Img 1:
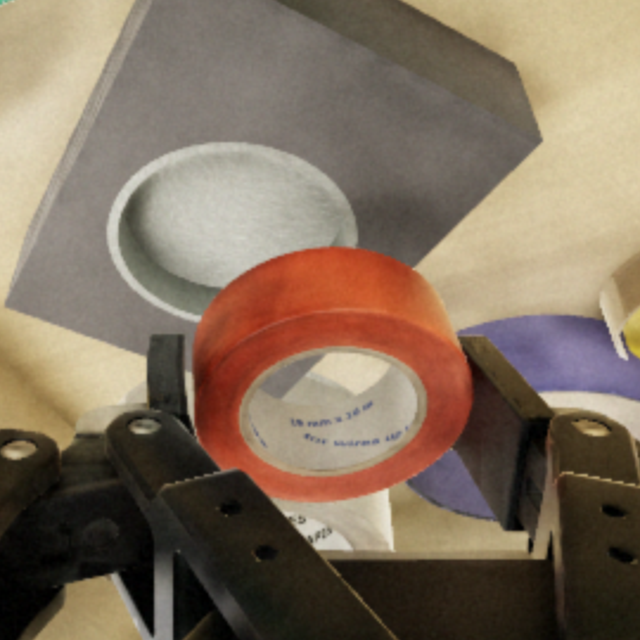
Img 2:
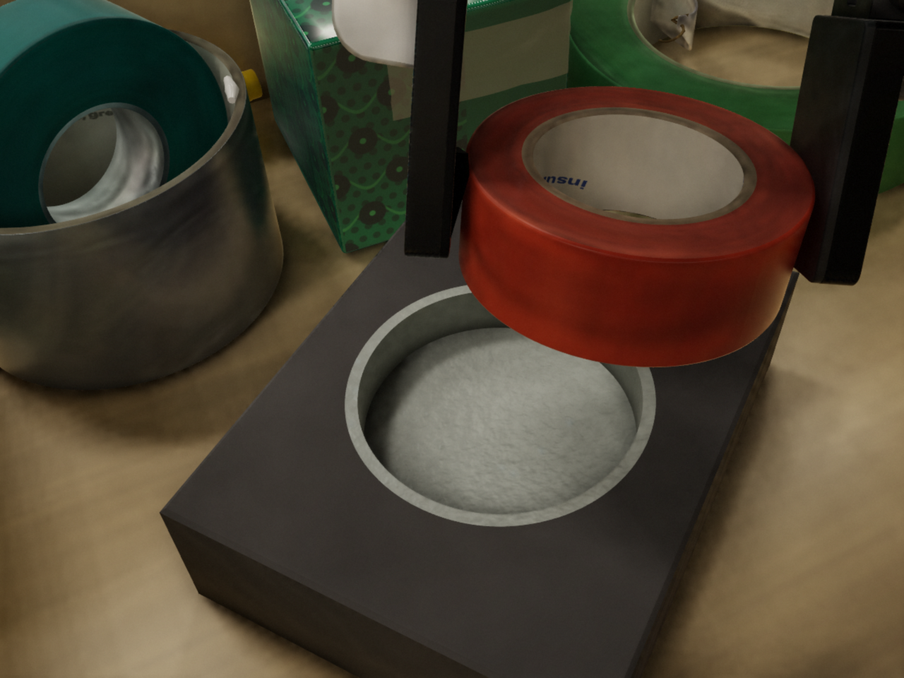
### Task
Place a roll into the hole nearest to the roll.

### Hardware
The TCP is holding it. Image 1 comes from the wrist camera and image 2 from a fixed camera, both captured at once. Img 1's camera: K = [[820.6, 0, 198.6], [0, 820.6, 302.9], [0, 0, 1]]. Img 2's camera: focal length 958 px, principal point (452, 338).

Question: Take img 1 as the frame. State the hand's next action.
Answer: Swing the roll's back end 5 degrees to the left and 8 degrees further from the camera, pivoting on its leading end. Move the roll 19.7 mm to the left. Then push it straight in.
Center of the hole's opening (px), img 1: (230, 244)
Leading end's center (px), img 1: (319, 350)
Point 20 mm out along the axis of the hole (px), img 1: (227, 306)
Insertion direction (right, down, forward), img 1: [0.06, -0.73, 0.68]
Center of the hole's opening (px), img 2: (499, 391)
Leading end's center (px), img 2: (618, 263)
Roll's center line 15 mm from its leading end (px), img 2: (633, 183)
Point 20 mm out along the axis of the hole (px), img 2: (499, 319)
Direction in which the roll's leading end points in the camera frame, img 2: [-0.05, 0.77, 0.63]
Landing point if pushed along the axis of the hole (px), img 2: (602, 386)
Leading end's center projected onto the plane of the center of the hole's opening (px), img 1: (314, 244)
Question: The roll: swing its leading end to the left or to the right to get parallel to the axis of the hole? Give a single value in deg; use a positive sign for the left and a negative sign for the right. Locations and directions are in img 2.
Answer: -4
